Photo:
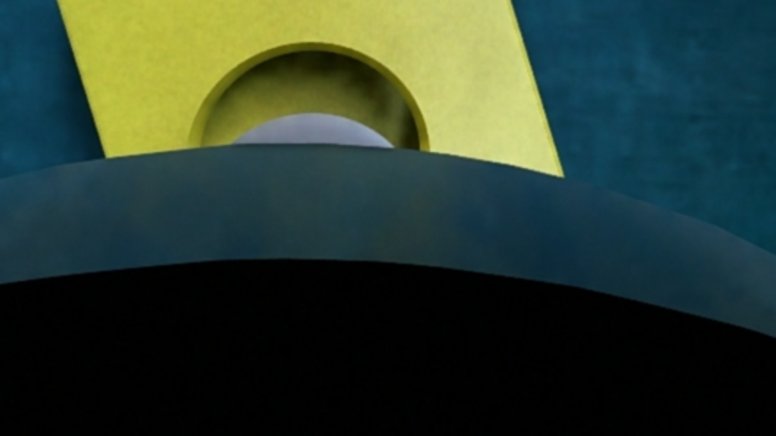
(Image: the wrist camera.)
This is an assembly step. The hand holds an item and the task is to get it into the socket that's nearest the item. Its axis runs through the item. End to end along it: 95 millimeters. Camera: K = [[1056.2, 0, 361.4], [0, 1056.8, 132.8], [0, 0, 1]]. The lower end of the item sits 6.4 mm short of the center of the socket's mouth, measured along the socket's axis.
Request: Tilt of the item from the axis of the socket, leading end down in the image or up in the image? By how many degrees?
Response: Hard to tell from this view: probably between 37° up and 5° down. A closer look or another angle would help.
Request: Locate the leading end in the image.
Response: (308, 221)
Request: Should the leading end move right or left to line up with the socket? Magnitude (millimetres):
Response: 0.2 mm left
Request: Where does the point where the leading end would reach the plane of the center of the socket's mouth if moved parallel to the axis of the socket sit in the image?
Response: (309, 219)
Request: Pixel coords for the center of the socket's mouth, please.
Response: (308, 159)
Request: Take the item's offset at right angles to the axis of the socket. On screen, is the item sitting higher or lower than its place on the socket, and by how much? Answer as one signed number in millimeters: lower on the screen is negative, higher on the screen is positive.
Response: -12.8 mm
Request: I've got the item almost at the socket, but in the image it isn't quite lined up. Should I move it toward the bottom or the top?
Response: top
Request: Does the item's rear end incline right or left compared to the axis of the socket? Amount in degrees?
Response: Hard to tell from this view: probably between 8° left and 35° right. I'd look again from closer, or from another side.
